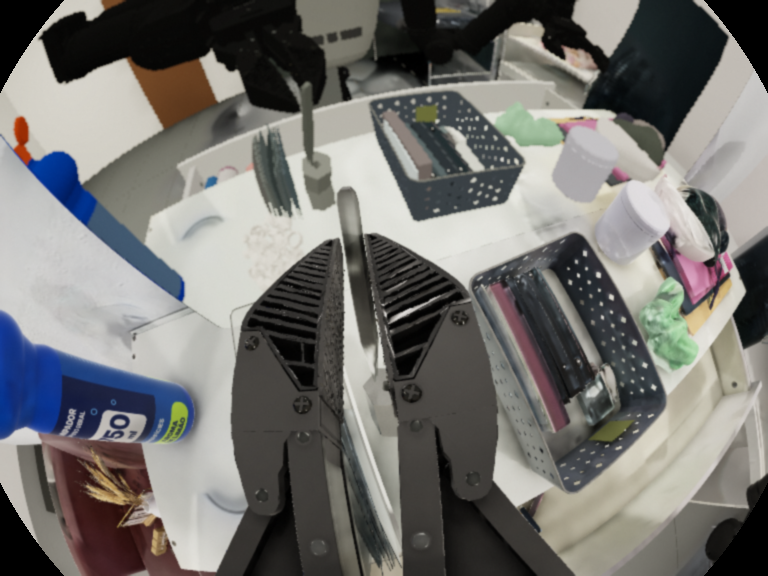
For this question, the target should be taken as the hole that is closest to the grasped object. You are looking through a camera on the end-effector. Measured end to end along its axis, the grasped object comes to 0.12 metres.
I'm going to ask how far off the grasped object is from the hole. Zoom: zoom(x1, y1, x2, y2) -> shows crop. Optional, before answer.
zoom(330, 330, 430, 430)
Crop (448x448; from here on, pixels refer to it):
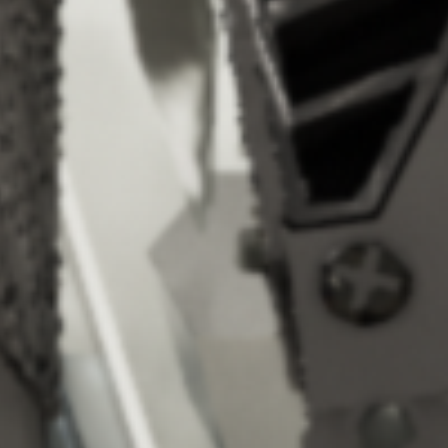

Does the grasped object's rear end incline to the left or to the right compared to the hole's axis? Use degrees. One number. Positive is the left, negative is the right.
-1.1

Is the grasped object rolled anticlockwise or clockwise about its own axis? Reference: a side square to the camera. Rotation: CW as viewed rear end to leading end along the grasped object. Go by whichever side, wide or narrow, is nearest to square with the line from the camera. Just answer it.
clockwise

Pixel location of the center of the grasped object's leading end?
[206, 216]

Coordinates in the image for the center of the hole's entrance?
[263, 249]

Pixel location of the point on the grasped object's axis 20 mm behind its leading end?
[191, 128]

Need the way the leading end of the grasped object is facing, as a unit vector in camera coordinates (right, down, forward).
[0.08, 0.79, 0.61]

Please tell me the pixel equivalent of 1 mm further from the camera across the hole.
5.5

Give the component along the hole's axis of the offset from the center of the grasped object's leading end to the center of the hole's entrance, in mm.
9.3

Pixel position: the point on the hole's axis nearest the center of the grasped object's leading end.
[257, 212]

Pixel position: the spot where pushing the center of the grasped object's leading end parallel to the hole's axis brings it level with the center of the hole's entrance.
[214, 253]
